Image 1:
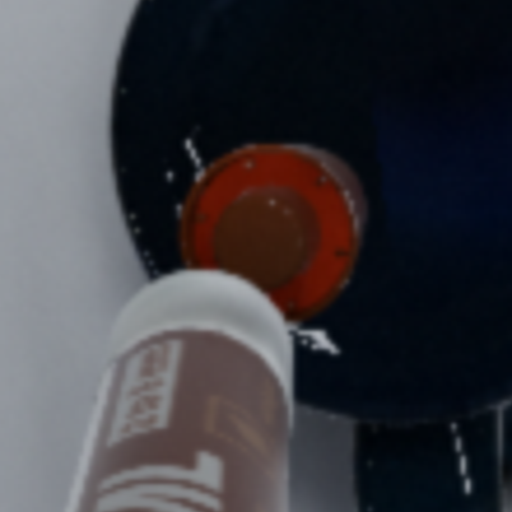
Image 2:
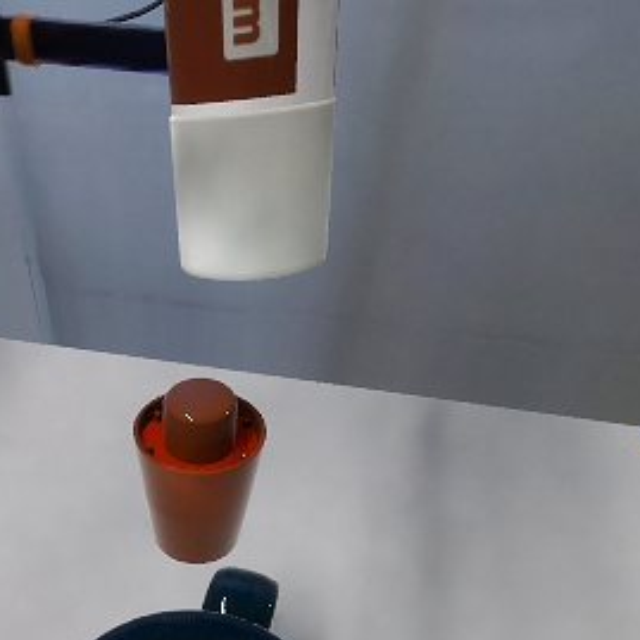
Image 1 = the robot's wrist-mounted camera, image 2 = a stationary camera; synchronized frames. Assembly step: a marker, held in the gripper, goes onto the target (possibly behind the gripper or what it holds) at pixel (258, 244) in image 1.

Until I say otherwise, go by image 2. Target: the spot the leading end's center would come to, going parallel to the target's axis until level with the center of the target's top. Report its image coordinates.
(242, 366)
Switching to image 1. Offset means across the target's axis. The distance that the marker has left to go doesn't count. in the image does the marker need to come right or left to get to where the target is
right
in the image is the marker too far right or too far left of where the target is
too far left
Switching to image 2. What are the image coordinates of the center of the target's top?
(200, 396)
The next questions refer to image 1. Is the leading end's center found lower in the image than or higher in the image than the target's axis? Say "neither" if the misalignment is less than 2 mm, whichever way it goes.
lower
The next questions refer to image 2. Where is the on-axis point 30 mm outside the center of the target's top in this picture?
(208, 148)
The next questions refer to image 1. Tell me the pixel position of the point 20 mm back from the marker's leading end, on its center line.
(190, 433)
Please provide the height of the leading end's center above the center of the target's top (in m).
0.0154
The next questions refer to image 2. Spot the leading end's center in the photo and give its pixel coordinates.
(252, 260)
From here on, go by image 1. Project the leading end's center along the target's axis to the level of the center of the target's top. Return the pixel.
(231, 329)
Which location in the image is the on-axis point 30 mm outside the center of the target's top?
(197, 289)
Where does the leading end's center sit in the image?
(201, 357)
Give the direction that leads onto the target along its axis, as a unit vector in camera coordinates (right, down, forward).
[0.22, -0.29, 0.93]
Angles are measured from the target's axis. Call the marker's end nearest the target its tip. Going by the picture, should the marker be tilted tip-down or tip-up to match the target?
tip-down
